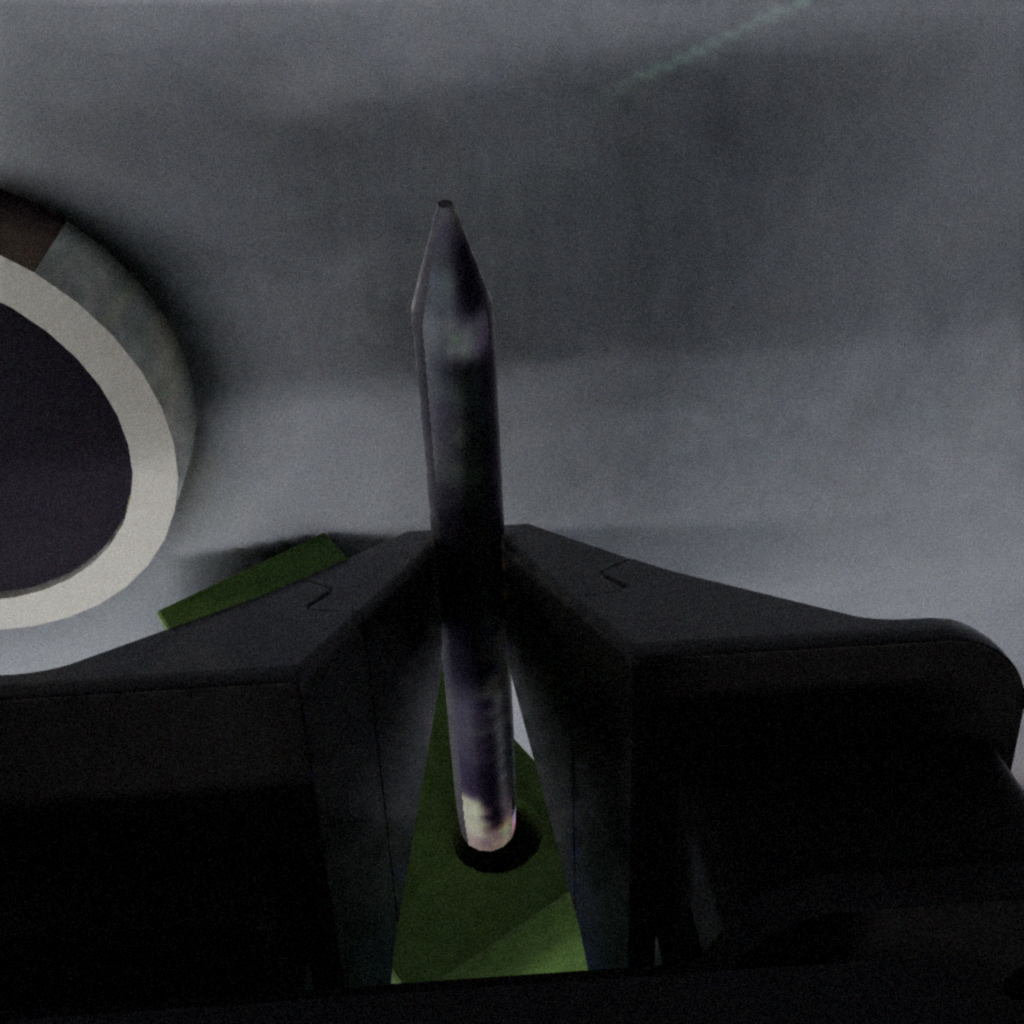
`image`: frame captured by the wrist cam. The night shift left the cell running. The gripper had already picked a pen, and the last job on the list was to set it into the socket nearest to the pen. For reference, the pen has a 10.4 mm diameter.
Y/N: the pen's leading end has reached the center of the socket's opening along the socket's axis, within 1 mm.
yes

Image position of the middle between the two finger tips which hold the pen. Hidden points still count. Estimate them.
x=476, y=552

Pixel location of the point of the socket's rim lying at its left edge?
x=451, y=841

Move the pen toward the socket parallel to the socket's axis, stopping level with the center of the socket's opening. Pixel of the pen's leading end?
x=488, y=831

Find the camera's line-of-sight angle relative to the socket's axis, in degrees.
36.0°

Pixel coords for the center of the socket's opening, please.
x=497, y=833

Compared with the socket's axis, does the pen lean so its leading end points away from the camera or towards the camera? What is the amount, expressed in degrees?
away, 7.3°

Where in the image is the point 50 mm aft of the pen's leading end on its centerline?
x=476, y=652

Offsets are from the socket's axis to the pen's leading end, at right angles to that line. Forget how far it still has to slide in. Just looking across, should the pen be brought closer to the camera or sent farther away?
closer

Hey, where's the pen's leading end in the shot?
x=487, y=829

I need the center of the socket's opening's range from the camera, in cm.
20.4 cm

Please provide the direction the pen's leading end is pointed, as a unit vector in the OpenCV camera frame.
[0.02, 0.71, 0.71]

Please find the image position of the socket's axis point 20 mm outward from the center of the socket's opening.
x=484, y=759

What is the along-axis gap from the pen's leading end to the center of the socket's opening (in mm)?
0.6 mm

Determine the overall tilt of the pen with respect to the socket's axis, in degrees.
7.9°
